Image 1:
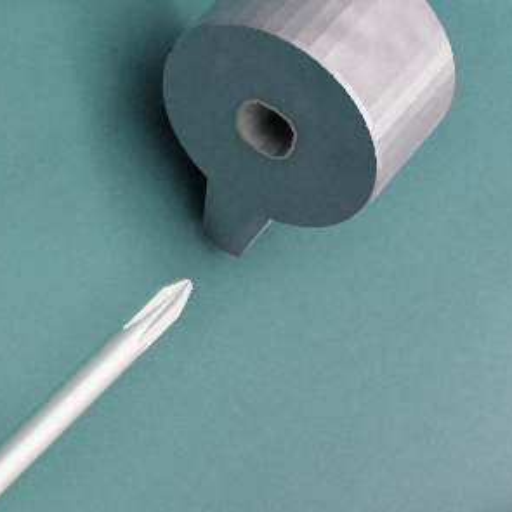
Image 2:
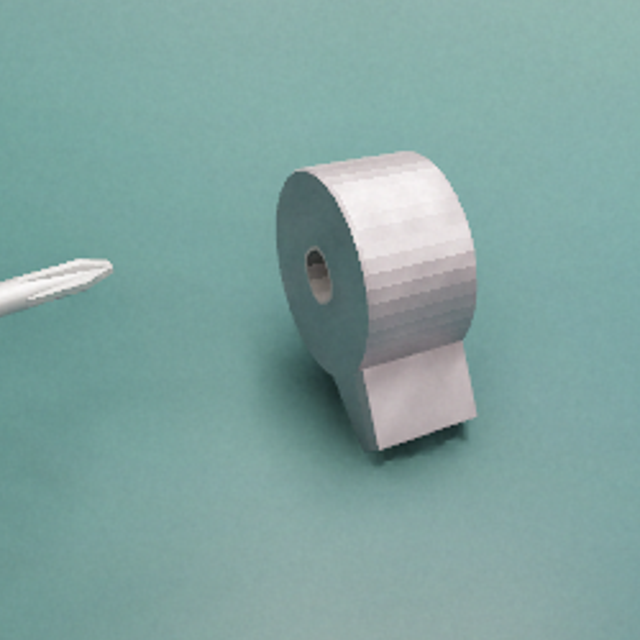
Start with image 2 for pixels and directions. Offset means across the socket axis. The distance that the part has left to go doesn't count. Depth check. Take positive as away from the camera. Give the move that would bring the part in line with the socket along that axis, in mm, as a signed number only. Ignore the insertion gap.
+6.3
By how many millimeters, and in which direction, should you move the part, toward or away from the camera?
6.3 mm away from the camera
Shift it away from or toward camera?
Away
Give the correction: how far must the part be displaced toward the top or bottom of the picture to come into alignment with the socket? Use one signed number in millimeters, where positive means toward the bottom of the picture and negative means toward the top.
+7.4 mm
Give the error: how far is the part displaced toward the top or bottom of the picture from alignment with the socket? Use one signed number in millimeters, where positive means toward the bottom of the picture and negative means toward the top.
-7.4 mm
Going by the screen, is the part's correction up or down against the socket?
The correction is down on the screen.
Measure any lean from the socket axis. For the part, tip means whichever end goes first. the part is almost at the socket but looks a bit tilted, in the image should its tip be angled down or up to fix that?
its tip should be angled down.
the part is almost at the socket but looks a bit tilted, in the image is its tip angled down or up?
its tip is angled up.
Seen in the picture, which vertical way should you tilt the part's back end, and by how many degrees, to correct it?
Up, 6°
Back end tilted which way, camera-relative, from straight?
Away from the camera.
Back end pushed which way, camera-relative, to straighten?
Toward the camera.
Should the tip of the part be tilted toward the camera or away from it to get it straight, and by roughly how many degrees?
Away from the camera, 4°
